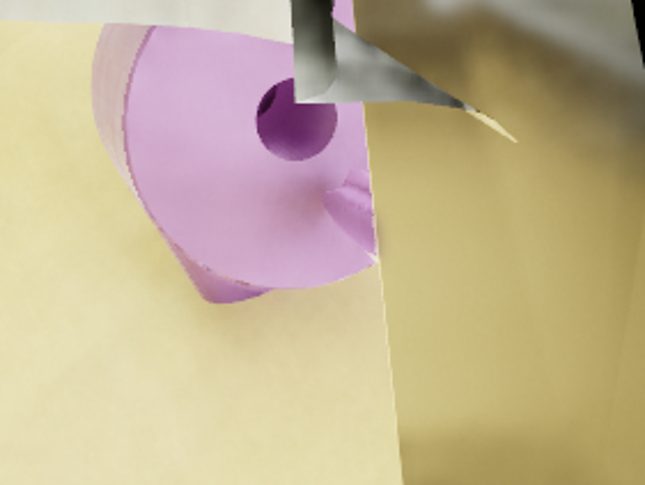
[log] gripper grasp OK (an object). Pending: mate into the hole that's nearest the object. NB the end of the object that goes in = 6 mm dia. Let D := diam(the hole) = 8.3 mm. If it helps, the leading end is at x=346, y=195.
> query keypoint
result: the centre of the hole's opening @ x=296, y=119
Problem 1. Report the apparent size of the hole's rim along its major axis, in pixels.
84 px
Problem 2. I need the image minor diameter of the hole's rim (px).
80 px
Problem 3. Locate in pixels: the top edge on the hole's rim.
x=296, y=77
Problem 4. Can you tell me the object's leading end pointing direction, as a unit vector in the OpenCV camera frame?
[-0.12, 0.02, 0.99]
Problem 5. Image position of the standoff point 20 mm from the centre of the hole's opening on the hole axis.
x=352, y=153
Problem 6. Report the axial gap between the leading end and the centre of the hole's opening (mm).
2.2 mm
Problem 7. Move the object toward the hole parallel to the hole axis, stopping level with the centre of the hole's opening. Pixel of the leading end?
x=340, y=191
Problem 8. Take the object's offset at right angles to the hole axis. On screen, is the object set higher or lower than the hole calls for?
lower
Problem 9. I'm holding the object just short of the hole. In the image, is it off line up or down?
down
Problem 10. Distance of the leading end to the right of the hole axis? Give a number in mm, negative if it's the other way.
4.5
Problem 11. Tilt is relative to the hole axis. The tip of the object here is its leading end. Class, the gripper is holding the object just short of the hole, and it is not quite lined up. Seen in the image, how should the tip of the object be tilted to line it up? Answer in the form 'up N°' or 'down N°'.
up 5°
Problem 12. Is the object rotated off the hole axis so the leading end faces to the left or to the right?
right
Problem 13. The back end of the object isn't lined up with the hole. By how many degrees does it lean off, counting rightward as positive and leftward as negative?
-6°
